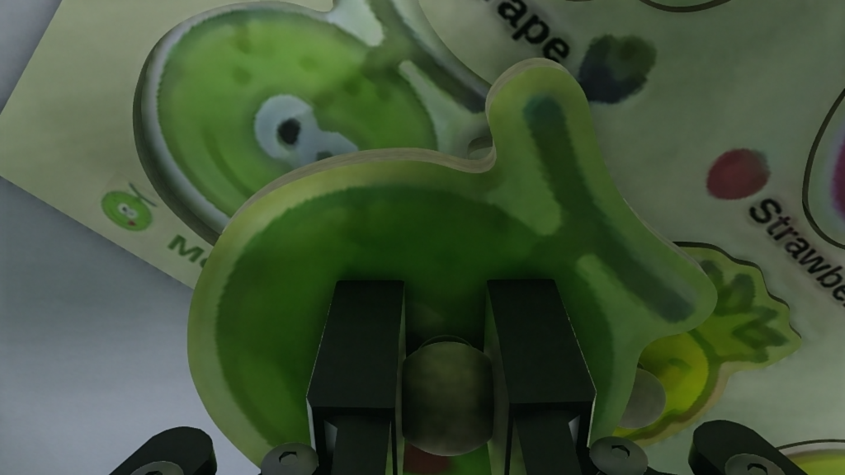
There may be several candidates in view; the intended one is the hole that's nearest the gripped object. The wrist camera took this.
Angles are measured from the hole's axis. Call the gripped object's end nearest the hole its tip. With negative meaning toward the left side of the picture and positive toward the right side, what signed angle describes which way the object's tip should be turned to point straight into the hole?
+2°

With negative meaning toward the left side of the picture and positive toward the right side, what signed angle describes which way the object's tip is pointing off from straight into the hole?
-2°

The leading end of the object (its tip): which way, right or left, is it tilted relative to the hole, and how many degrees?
Left, 2°

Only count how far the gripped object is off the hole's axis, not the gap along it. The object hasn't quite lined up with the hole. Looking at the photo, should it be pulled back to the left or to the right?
It should be pulled back to the left.

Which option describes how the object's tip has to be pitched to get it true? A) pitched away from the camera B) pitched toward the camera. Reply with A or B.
B

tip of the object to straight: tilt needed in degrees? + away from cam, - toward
-13°

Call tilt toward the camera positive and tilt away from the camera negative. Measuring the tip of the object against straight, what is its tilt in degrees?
-13°
